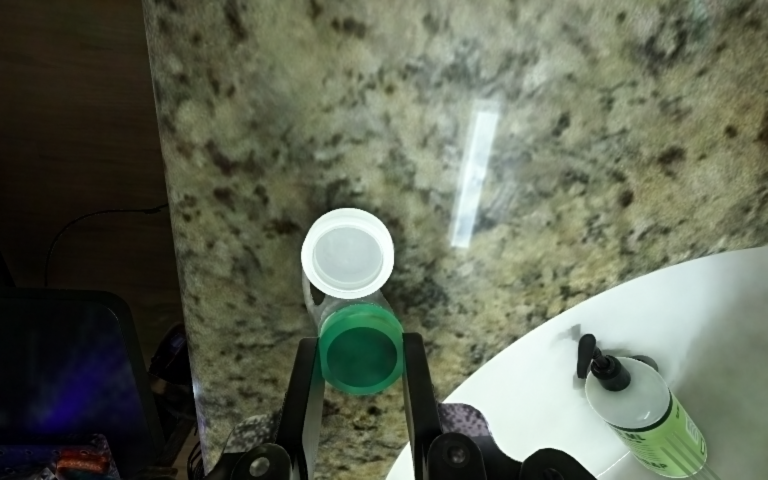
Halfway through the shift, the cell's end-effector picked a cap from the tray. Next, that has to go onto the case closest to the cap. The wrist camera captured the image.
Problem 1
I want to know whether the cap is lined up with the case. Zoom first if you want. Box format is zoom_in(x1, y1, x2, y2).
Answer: zoom_in(280, 280, 430, 430)
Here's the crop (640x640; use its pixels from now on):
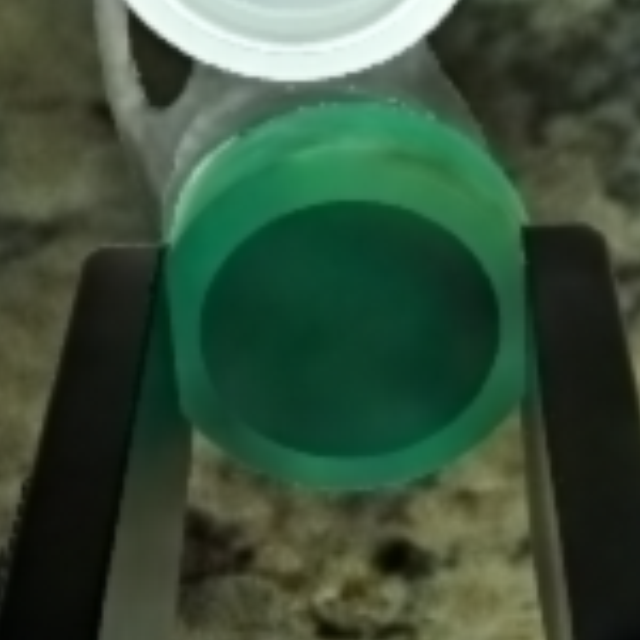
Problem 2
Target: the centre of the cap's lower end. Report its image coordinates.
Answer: x=351, y=265
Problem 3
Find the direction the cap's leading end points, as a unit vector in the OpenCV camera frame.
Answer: [-0.06, -0.28, 0.96]
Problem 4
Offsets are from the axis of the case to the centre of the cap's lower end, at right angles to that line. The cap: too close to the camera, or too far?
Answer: Too close
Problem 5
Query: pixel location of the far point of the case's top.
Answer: x=307, y=353
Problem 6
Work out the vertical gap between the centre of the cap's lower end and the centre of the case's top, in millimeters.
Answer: 5.9 mm
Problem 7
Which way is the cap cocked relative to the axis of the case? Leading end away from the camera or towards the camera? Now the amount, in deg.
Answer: away, 7°
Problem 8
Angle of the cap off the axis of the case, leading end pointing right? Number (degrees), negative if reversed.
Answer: -1
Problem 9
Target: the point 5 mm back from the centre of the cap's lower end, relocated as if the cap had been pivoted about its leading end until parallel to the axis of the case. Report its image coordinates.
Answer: x=350, y=307
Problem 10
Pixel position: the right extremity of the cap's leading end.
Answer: x=532, y=271
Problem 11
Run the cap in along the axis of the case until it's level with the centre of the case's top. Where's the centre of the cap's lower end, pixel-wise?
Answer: x=353, y=220
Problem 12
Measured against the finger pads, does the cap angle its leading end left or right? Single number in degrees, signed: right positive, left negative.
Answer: 0
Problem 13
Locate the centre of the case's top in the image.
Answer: x=313, y=235
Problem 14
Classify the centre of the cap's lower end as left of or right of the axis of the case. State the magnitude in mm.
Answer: right, 3.5 mm
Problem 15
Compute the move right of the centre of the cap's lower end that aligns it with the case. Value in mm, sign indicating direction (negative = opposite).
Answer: -3.5
